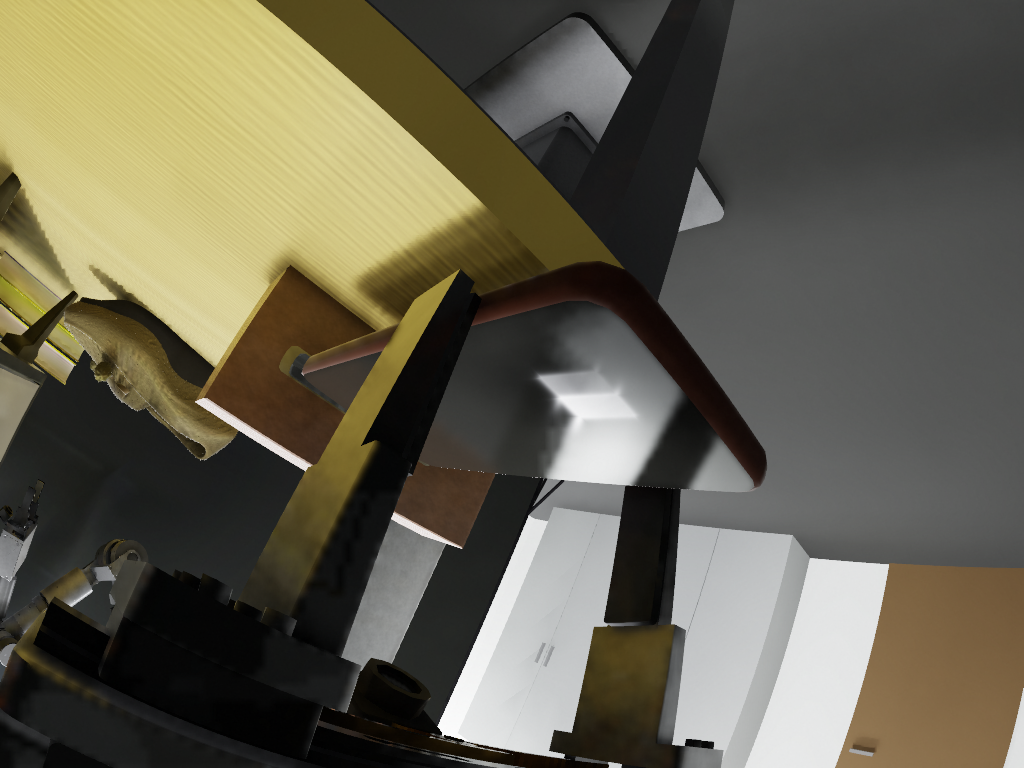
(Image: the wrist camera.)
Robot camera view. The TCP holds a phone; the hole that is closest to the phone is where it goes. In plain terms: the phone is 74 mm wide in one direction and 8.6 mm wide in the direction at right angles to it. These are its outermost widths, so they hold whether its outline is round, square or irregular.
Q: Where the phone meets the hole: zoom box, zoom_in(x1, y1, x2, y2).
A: zoom_in(150, 20, 770, 640)
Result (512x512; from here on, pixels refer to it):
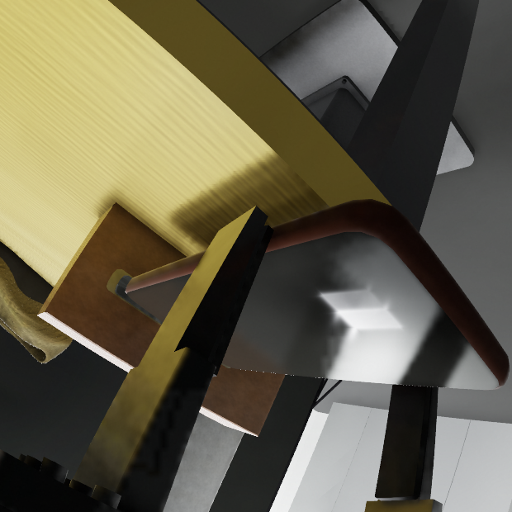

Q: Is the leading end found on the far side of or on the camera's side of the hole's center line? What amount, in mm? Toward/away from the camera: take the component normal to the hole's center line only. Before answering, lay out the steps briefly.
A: Leading end at (180, 326), hole at (176, 321)
Gap along the axis ≈ 12.9 mm
Pushed straight in, it lands at (171, 326)
Its miss has a component of 5.5 px towards the camera
Scale that way ≈ 1.68 px/mm
Offset = 5.5 / 1.68 = 3.3 mm
Answer: camera's side, 3.3 mm

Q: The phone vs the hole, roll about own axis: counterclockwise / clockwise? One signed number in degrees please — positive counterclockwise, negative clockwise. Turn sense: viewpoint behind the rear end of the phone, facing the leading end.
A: -2
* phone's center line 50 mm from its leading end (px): (230, 324)
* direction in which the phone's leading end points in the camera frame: [-0.64, 0.07, 0.77]
